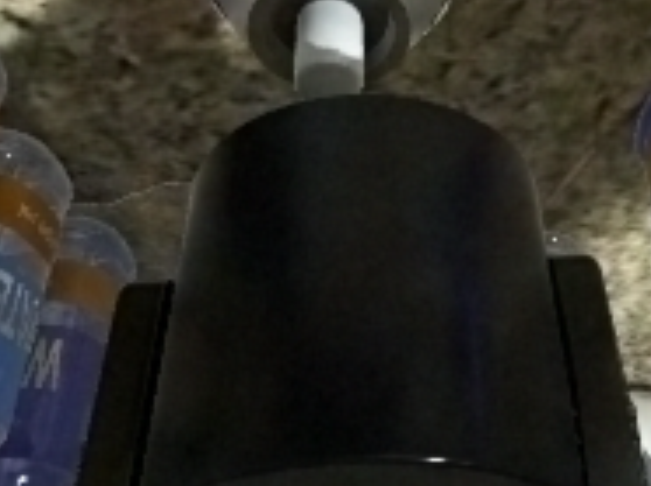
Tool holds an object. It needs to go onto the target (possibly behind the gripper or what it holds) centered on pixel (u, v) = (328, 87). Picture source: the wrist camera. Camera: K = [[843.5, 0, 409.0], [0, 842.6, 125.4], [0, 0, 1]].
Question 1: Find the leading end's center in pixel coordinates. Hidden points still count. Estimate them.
[366, 212]
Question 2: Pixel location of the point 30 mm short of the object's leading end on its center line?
[366, 404]
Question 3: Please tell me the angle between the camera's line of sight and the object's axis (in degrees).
54°
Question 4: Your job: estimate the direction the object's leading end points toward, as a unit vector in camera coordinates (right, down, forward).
[-0.04, -0.74, 0.67]
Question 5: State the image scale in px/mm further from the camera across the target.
4.1
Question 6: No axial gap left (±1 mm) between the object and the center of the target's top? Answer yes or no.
no
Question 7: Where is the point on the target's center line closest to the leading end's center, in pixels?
[326, 216]
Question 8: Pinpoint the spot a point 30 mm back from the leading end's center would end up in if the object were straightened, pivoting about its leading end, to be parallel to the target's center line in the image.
[369, 404]
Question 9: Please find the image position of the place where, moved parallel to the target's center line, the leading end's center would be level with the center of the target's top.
[363, 83]
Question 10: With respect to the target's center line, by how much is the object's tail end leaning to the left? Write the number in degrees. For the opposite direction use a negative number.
1
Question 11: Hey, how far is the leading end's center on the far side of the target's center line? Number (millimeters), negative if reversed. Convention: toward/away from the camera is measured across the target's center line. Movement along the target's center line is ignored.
-1.0
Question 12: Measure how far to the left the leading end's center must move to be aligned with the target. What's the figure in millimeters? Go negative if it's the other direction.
6.0
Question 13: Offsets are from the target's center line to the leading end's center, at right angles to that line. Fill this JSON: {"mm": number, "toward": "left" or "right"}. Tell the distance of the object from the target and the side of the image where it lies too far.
{"mm": 6.0, "toward": "right"}
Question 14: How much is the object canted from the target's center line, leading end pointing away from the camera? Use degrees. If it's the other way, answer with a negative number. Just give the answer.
0
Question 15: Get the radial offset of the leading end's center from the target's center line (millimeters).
6.1 mm
